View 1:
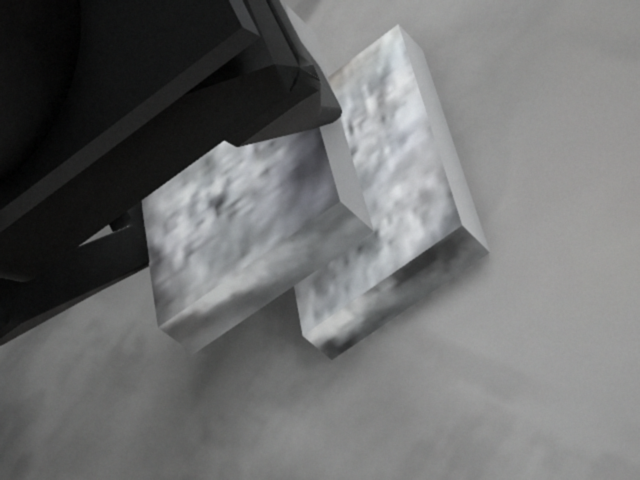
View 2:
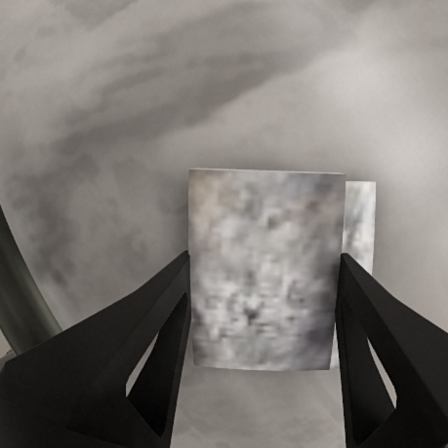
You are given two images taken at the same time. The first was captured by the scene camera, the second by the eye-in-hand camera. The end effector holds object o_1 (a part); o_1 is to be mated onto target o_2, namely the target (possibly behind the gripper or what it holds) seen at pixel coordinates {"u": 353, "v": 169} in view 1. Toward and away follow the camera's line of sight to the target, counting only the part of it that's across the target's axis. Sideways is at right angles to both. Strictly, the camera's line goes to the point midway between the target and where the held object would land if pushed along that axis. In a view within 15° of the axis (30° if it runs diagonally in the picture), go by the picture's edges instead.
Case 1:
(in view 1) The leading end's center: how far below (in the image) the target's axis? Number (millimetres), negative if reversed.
+17.8

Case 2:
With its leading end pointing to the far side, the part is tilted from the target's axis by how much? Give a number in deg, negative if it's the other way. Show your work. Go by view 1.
If it were straight, the part would be seen about 60° from end-on
It's seen about 55° from end-on
Its tail end leans 60 - 55 = 5° to the near side, so its leading end points to the far side
=> +5

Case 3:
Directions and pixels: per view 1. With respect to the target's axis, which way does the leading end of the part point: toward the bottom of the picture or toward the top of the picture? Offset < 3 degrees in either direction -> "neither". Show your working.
Leading end at (257, 185)
10 mm back along its center line: (230, 162)
If it were straight, that would be at (229, 160)
The difference has a component of 0.7 px toward the bottom of the picture
At about 4.35 px/mm, that's 0.7 / 4.35 = 0.2 mm
Its tail end leans asin(0.2 / 10) = 1° that way, so its leading end points toward the top of the picture
=> neither

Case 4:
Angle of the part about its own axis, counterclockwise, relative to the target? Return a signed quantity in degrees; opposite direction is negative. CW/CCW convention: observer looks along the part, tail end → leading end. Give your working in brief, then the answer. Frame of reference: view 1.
Across its leading end, its midline runs from (176, 243) to (342, 124)
Matched to the target, that would run from (176, 243) to (342, 124)
So it's rolled about 0°
=> 0

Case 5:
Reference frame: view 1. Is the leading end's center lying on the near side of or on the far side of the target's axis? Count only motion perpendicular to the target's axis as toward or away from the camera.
far side

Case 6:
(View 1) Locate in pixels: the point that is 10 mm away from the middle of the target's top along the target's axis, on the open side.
(326, 143)

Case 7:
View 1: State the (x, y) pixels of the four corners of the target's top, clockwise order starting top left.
(264, 124), (399, 22), (463, 224), (301, 337)

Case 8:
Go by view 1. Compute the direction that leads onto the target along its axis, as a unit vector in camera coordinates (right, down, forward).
[0.62, 0.56, 0.55]

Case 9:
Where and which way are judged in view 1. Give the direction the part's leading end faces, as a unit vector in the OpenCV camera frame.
[0.60, 0.51, 0.62]

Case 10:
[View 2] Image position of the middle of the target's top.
(319, 282)

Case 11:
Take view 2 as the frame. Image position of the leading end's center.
(264, 270)

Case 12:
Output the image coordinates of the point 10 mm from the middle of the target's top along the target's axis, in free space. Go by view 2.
(323, 289)

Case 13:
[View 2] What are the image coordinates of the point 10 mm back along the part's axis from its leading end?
(264, 279)

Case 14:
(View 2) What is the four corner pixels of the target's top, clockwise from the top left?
(266, 178), (376, 180), (363, 367), (262, 369)

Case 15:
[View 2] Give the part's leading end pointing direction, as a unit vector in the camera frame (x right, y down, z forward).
[-0.01, -0.03, 1.00]

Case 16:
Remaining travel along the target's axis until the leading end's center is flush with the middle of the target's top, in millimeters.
7.8 mm

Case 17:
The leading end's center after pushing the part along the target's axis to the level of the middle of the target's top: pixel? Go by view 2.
(265, 265)

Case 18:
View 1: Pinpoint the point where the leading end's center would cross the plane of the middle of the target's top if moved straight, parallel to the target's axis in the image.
(278, 204)
